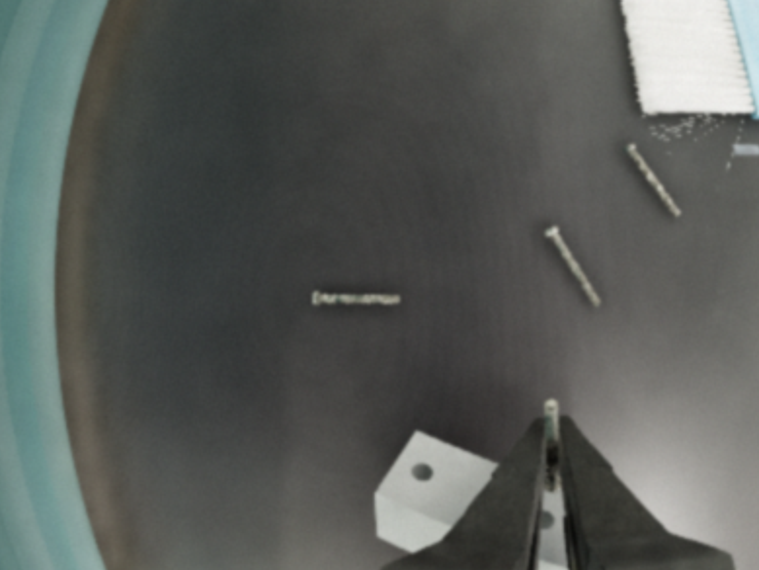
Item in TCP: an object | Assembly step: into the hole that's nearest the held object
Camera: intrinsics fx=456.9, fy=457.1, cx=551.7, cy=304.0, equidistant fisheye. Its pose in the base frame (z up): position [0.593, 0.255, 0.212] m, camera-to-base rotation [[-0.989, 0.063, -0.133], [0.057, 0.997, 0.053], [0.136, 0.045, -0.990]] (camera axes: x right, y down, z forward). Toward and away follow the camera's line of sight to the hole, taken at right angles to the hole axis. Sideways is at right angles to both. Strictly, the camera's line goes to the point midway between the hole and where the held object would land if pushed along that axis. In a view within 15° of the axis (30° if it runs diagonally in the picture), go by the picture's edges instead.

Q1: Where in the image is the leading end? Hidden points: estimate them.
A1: (552, 487)

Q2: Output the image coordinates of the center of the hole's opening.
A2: (544, 519)

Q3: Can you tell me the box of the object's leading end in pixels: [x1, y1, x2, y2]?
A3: [542, 479, 562, 495]

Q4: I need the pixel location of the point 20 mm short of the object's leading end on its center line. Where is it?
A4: (552, 452)

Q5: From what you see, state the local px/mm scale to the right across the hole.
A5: 2.7

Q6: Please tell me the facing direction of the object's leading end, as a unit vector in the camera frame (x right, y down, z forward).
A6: [0.01, 0.84, 0.55]

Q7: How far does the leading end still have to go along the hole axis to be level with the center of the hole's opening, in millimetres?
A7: 15.3 mm

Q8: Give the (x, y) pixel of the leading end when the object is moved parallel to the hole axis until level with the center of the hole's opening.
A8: (542, 509)

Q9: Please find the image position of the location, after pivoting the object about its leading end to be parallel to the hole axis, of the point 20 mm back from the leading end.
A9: (568, 452)

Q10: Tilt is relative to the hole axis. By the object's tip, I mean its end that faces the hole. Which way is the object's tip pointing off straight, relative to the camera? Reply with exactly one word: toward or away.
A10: away

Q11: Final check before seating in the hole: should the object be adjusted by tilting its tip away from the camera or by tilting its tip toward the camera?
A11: It should be adjusted by tilting its tip 7° toward the camera.

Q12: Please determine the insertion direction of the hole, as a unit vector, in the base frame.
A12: [0.24, 0.84, -0.50]

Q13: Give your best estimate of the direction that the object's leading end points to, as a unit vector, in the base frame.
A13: [-0.03, 0.86, -0.50]

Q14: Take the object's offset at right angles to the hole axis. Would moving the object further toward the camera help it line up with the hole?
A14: Yes

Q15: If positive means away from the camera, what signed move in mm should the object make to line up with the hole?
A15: -3.9 mm

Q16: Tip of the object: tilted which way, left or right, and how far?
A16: 14° to the right

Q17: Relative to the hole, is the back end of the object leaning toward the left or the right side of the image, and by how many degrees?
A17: Toward the left side, 14 degrees
